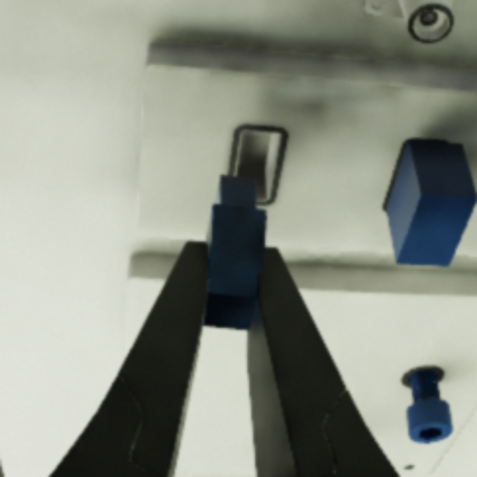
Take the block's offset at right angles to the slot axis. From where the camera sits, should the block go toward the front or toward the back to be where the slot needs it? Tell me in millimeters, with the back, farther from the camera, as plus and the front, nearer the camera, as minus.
+2 mm
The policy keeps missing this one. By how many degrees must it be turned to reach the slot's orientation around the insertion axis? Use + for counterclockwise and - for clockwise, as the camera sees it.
3°
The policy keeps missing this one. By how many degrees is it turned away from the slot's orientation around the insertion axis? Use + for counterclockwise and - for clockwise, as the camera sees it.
-3°
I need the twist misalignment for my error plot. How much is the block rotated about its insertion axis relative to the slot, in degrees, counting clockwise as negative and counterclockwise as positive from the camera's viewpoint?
-3°
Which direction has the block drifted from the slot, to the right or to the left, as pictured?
It has drifted to the left.
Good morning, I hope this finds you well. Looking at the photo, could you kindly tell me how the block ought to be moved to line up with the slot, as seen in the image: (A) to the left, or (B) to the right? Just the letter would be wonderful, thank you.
B
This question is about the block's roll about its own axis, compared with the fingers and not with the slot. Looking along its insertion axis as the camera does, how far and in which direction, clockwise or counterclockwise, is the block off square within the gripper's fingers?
It's 3° clockwise off square in the fingers.
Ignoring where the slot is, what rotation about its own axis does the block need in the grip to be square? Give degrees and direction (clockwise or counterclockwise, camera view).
3° counterclockwise
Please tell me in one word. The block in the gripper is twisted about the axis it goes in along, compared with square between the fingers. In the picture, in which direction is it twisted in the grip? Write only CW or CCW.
CW
